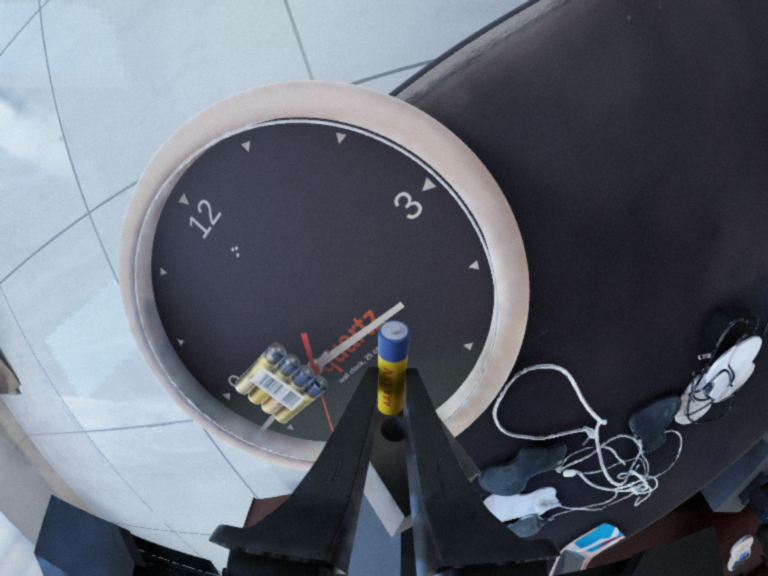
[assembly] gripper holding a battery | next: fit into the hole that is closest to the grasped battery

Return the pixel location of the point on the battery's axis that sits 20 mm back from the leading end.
(391, 375)

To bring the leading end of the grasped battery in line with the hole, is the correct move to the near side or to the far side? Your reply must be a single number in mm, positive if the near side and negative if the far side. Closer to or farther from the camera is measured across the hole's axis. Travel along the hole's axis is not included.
9

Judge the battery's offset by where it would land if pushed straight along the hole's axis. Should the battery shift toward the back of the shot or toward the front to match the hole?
Toward the front

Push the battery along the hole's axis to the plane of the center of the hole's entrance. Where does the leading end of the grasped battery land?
(389, 408)

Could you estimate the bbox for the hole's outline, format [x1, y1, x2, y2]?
[380, 417, 408, 441]

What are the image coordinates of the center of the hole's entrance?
(394, 429)

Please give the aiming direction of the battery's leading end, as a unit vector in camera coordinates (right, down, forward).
[-0.02, 0.79, 0.61]

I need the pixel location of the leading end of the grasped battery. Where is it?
(390, 405)

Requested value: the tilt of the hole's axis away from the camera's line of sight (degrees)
27

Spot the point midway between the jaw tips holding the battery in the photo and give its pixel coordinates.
(389, 374)

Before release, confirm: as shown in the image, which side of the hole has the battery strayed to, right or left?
Left

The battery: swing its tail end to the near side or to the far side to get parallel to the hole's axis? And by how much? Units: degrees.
3° to the near side

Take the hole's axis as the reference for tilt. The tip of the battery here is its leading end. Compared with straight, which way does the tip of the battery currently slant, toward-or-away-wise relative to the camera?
Toward the camera

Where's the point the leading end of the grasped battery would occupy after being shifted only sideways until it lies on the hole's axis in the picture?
(395, 426)

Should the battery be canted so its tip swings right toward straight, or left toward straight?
Left

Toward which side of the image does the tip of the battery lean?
Right
